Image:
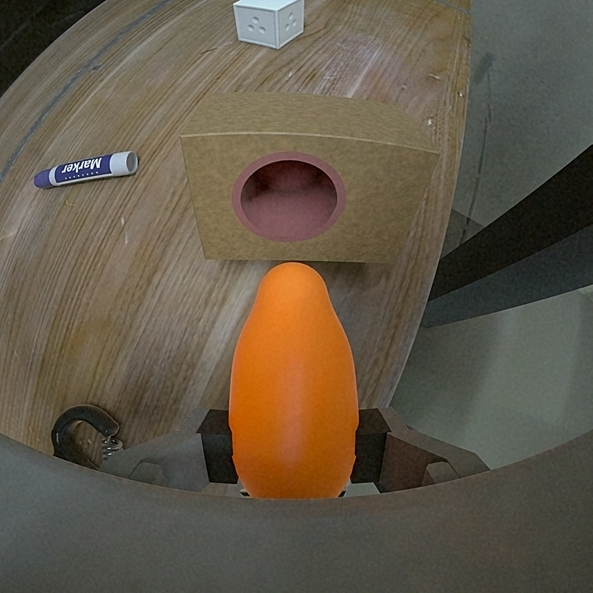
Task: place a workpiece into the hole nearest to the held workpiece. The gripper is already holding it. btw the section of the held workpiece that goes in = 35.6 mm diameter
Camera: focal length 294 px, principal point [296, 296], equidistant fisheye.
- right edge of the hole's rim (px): [337, 201]
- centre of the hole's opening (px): [288, 202]
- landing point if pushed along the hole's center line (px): [290, 201]
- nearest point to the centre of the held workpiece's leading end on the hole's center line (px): [290, 264]
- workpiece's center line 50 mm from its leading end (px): [293, 431]
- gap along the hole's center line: 31.7 mm
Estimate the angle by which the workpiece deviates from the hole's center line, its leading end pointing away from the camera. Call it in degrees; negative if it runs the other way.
-24
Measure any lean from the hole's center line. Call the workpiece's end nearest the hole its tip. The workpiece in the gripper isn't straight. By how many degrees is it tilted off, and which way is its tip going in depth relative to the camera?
24°, tip toward the camera
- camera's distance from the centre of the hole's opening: 11.3 cm
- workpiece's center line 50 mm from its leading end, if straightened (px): [298, 436]
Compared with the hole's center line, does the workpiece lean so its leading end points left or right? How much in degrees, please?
right, 1°
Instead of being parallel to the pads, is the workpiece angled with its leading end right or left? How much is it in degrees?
0°
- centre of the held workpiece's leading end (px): [292, 263]
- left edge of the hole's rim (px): [240, 204]
